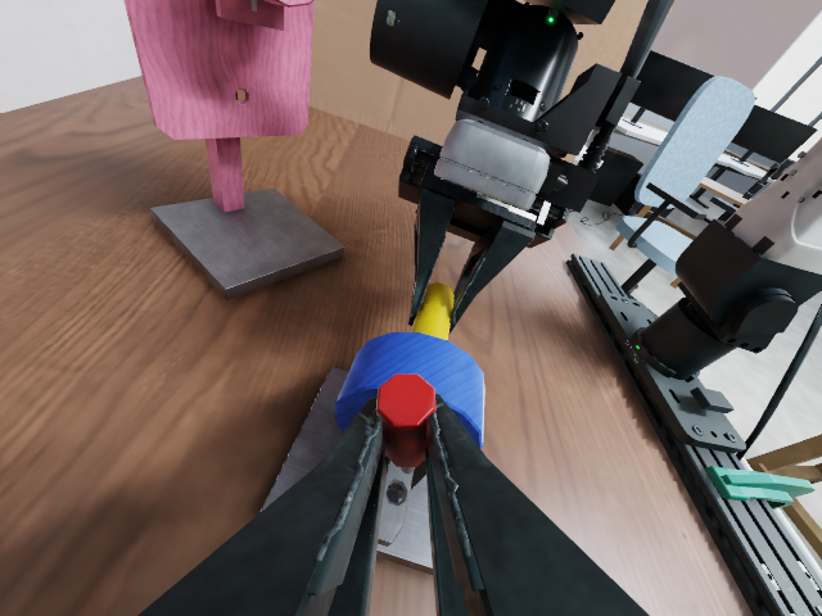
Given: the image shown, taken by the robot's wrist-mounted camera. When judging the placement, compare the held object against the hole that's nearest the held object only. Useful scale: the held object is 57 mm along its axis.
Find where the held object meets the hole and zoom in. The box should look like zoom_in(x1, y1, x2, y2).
zoom_in(340, 400, 470, 530)
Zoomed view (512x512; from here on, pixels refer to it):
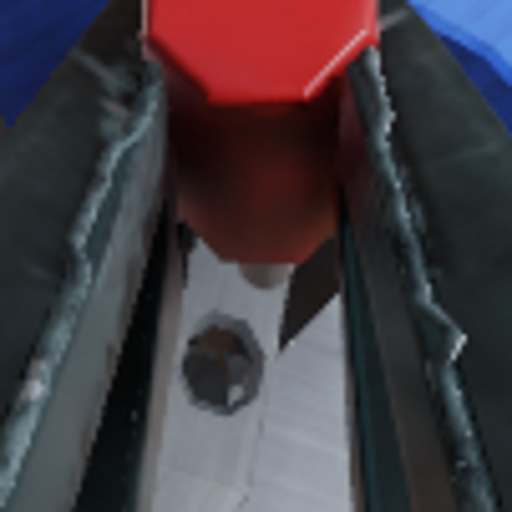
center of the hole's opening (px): (219, 362)
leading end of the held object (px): (266, 278)
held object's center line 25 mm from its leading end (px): (264, 178)
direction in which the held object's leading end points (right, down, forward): [0.00, 0.69, 0.72]
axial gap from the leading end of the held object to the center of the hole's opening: 10.5 mm
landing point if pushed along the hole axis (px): (237, 313)
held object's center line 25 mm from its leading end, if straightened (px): (351, 175)
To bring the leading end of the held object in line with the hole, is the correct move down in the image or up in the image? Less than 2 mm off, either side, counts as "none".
down
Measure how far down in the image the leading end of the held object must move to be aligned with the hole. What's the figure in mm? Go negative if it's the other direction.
4.6
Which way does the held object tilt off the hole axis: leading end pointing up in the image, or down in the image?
up
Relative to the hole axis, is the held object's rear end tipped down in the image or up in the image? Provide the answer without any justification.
down
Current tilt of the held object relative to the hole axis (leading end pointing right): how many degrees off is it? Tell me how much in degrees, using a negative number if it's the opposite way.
17
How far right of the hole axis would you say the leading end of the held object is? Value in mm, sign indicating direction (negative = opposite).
1.7
